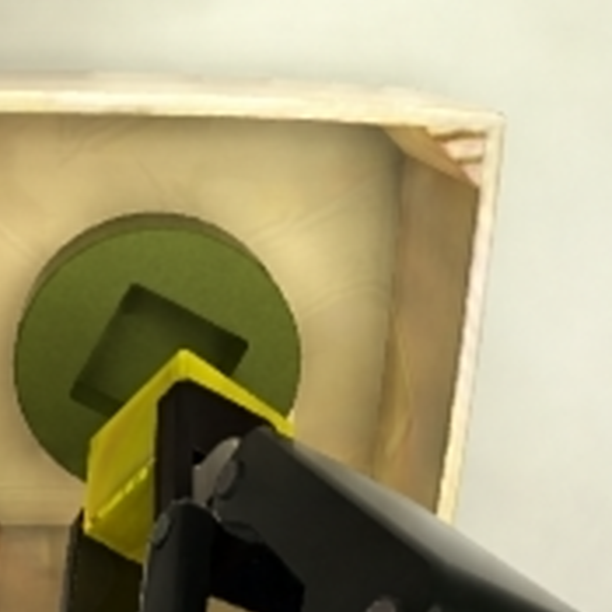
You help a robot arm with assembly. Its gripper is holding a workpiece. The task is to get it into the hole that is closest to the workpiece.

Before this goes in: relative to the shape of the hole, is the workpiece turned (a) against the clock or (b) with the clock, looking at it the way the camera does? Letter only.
b

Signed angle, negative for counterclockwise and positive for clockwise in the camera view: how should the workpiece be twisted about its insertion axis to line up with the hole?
-10°

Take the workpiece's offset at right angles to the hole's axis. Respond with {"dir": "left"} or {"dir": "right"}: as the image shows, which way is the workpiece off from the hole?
{"dir": "right"}

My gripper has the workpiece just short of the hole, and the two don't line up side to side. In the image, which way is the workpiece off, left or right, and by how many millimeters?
Right, 4.0 mm

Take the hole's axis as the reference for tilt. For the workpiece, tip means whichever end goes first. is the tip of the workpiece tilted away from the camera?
no

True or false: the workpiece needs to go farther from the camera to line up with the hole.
True
